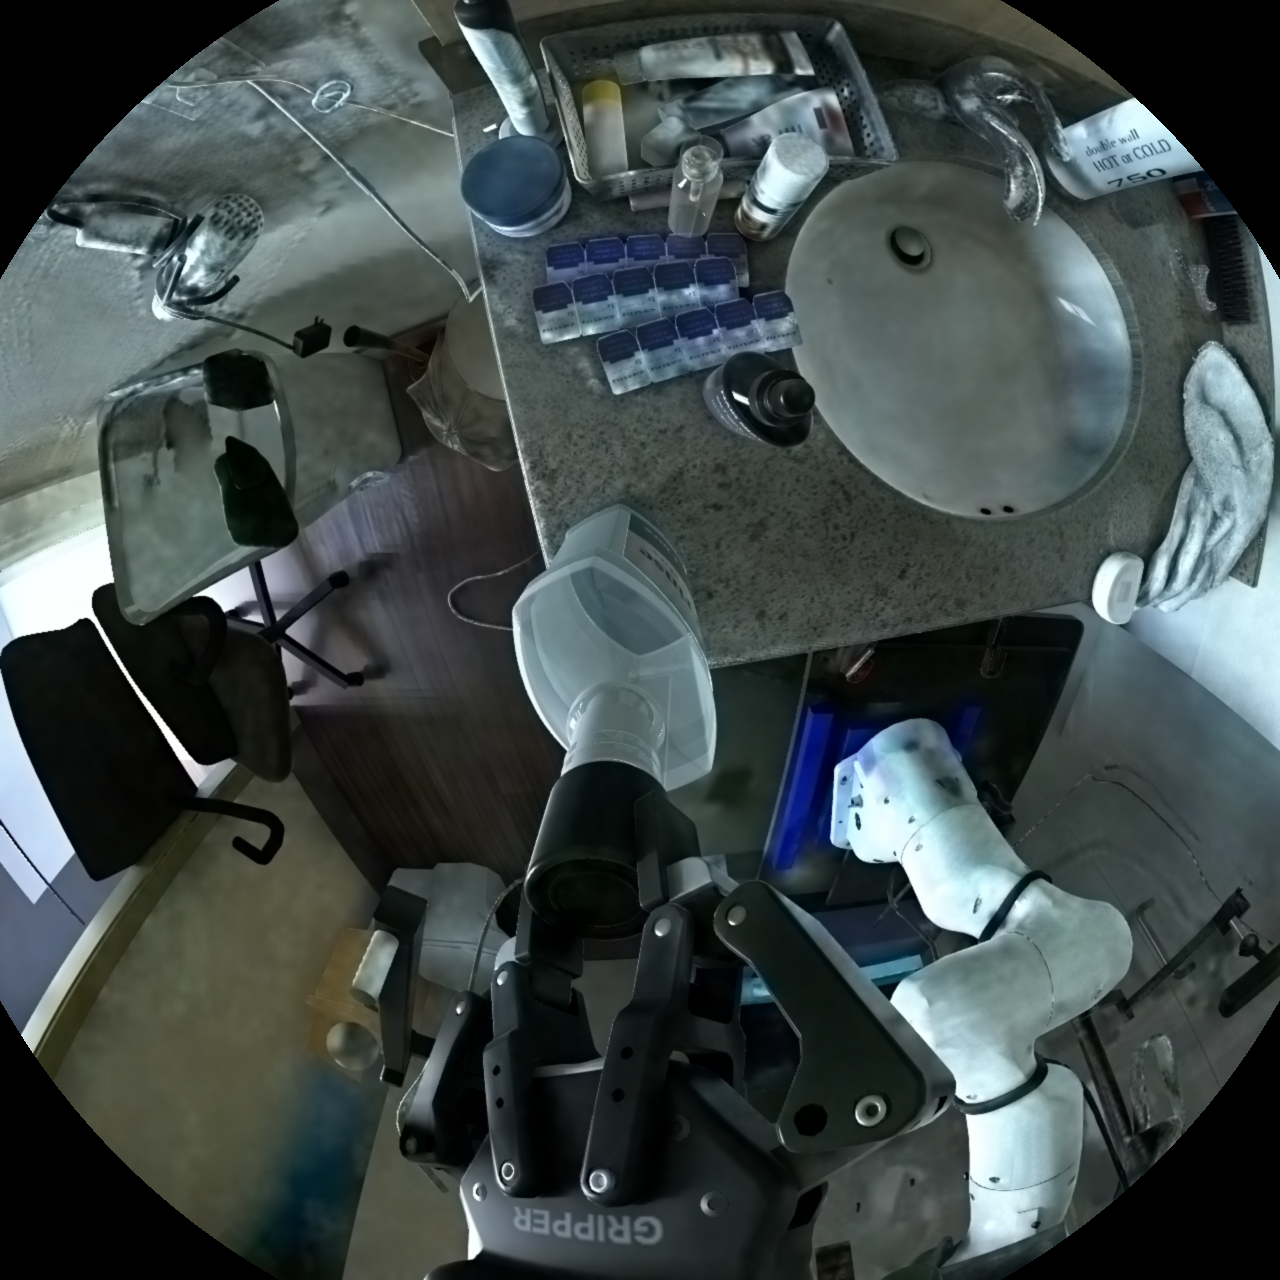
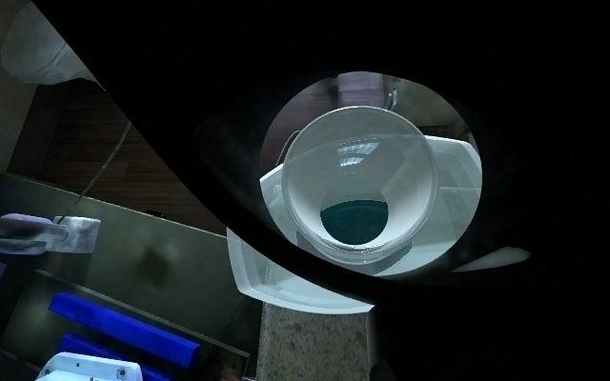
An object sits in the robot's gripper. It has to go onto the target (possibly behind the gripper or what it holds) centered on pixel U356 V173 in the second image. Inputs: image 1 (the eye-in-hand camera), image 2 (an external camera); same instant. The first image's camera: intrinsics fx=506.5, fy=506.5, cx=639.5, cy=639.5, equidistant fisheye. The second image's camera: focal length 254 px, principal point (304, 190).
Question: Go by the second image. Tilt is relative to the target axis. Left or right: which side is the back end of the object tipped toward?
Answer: Right
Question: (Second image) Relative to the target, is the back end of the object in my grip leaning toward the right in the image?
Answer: Yes
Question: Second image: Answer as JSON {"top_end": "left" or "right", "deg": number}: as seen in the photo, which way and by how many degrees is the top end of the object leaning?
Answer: {"top_end": "right", "deg": 4}
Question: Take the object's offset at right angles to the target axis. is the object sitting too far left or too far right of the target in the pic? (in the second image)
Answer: too far right
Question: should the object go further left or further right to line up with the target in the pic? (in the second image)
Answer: further left
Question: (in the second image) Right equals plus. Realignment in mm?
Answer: -1 mm
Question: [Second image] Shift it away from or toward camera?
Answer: Away
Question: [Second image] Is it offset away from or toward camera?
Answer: Toward
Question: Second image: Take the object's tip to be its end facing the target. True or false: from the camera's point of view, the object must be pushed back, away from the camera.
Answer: True
